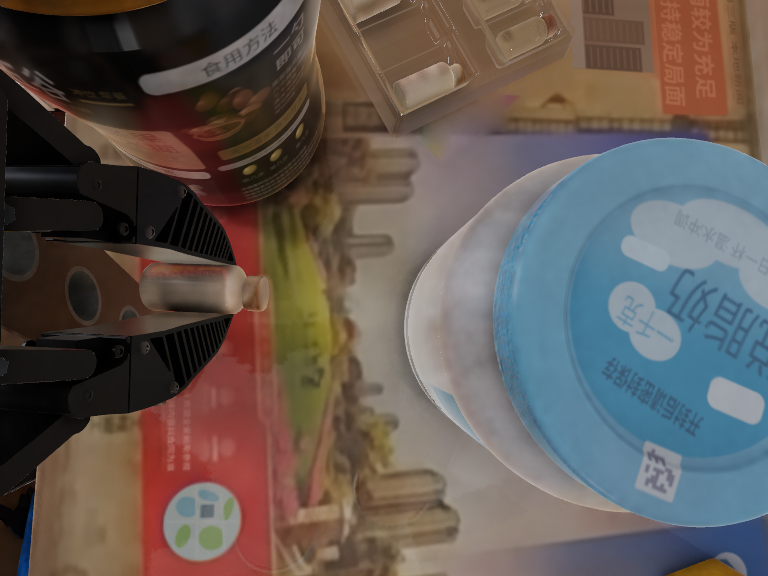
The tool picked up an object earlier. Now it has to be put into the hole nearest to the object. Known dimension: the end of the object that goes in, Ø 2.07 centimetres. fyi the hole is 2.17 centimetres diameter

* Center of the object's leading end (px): (152,286)
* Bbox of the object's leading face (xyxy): [137, 262, 166, 310]
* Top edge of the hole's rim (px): (79,270)
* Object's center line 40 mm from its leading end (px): (243,290)
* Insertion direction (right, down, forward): [-0.98, 0.15, -0.12]
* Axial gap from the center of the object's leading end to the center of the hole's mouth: 29.4 mm

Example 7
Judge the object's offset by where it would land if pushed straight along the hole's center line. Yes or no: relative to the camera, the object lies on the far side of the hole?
No

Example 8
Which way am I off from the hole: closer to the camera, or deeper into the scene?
Closer to the camera.

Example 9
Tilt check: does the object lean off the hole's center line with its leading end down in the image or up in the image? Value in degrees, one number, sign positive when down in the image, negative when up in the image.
-10

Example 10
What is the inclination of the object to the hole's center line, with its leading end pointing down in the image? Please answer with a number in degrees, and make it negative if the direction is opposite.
-10

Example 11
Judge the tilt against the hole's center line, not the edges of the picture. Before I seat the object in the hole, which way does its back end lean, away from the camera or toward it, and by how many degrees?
Toward the camera, by 12 degrees.

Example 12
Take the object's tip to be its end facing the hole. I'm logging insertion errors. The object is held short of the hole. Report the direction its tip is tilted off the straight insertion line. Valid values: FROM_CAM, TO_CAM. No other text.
FROM_CAM
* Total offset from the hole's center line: 3.9 mm
